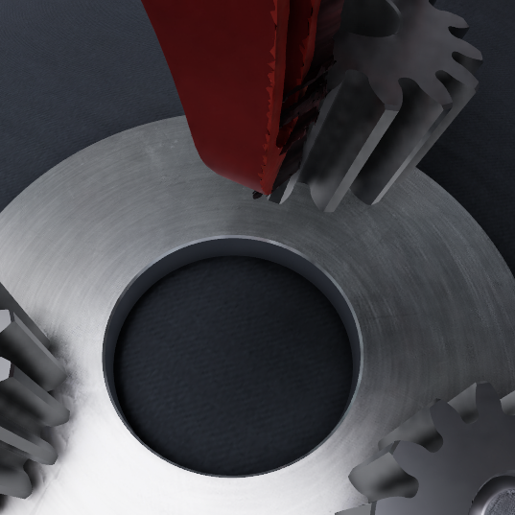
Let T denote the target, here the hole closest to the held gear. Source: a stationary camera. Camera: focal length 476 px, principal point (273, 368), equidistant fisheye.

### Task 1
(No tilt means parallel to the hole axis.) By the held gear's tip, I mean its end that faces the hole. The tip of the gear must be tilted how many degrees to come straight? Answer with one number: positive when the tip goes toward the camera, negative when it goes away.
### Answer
+7°
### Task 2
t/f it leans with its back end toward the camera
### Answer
true
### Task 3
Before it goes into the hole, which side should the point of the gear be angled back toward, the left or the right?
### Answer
It should be angled back toward the right.
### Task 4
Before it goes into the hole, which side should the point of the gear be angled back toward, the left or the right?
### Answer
It should be angled back toward the right.
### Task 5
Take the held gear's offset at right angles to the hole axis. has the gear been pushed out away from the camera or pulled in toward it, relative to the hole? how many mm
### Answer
pushed out away from the camera, 33 mm
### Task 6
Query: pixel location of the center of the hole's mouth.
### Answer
(232, 343)
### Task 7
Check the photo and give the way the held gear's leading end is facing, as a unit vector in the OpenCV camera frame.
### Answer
[-0.21, 0.21, 0.96]
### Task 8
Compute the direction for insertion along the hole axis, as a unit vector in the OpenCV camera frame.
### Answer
[-0.07, 0.35, 0.94]
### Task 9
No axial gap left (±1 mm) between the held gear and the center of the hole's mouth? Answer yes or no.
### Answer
no
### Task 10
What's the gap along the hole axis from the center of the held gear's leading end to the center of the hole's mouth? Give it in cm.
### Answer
2.9 cm
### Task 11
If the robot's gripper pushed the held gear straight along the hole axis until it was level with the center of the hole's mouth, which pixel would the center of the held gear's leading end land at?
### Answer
(289, 212)
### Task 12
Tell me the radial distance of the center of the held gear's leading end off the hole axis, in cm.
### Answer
3.5 cm
